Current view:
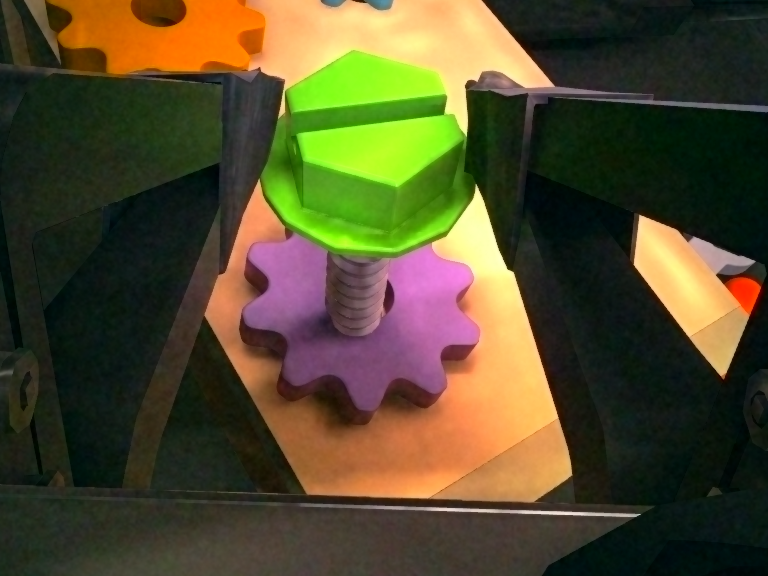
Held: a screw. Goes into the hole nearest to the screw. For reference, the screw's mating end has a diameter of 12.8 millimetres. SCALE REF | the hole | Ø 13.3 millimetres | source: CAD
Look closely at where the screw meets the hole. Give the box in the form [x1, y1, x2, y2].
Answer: [220, 200, 450, 430]
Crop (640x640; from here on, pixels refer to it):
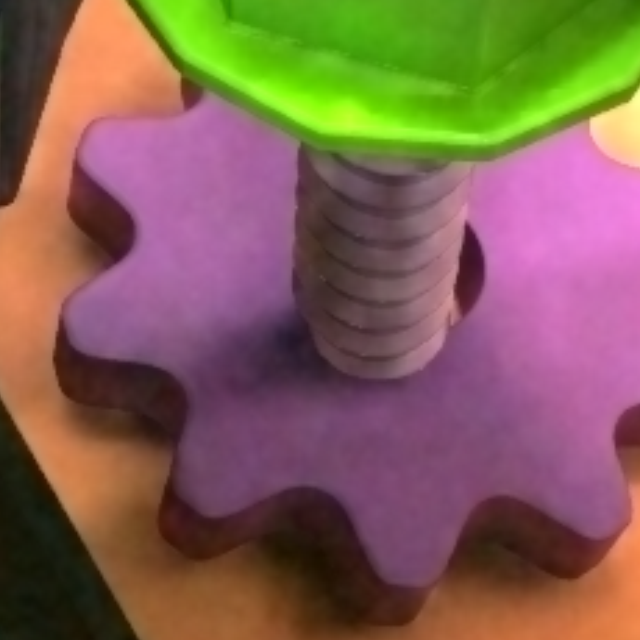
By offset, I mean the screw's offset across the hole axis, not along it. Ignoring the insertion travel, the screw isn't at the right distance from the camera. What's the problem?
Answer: It's too close to the camera.
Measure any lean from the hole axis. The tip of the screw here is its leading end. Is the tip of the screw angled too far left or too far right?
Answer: Too far right
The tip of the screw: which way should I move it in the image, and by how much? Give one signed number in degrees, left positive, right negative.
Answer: 8°
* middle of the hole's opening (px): (402,258)
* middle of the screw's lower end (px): (376,318)
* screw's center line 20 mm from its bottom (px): (393,173)
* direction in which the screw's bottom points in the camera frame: [-0.09, 0.52, 0.85]
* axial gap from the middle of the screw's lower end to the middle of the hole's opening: 2 mm
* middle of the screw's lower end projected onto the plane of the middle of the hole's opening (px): (371,331)
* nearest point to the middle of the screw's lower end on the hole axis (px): (408,244)
